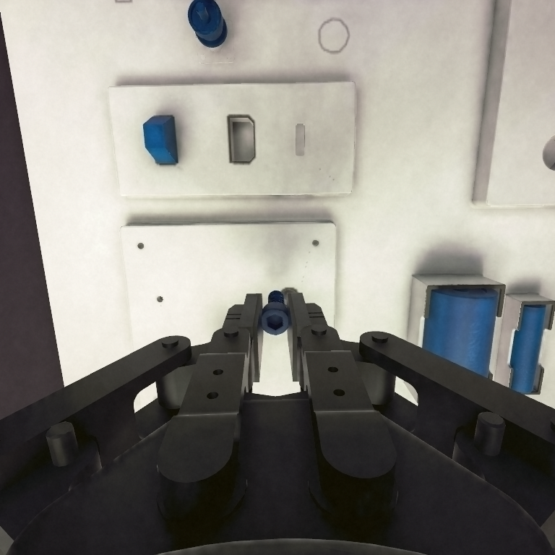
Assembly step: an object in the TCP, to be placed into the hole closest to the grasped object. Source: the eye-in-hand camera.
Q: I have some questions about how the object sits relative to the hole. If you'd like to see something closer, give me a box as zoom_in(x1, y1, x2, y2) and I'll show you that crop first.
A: zoom_in(230, 260, 330, 360)
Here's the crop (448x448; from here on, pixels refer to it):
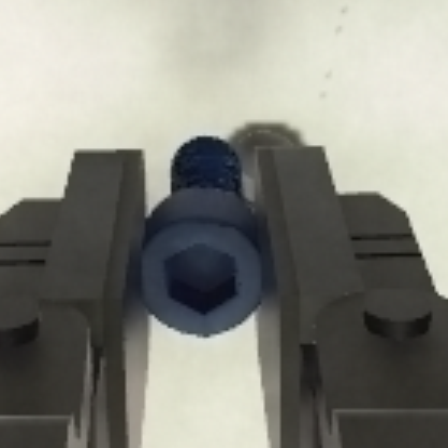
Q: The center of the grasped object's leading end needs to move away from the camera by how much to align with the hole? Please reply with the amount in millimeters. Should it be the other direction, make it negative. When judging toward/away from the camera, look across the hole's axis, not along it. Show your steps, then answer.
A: Leading end at (206, 167), hole at (266, 170)
Gap along the axis ≈ 11.4 mm
Pushed straight in, it lands at (207, 139)
Its miss has a component of 32.1 px closer to the camera
Scale that way ≈ 8.11 px/mm
Offset = 32.1 / 8.11 = 4.0 mm
Answer: 4.0
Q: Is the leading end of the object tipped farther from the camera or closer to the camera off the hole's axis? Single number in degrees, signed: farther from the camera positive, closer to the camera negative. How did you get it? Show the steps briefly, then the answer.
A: If it were straight, the object would be seen about 17° from end-on
It's seen about 22° from end-on
Its tail end leans 22 - 17 = 5° farther from the camera, so its leading end points closer to the camera
Answer: -5
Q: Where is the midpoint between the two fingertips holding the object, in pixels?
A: (201, 269)
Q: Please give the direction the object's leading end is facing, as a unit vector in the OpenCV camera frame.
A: [0.01, -0.32, 0.95]
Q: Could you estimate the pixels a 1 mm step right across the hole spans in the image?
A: 8.4
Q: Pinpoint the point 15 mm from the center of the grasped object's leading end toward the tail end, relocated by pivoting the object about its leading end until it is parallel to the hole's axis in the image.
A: (204, 210)
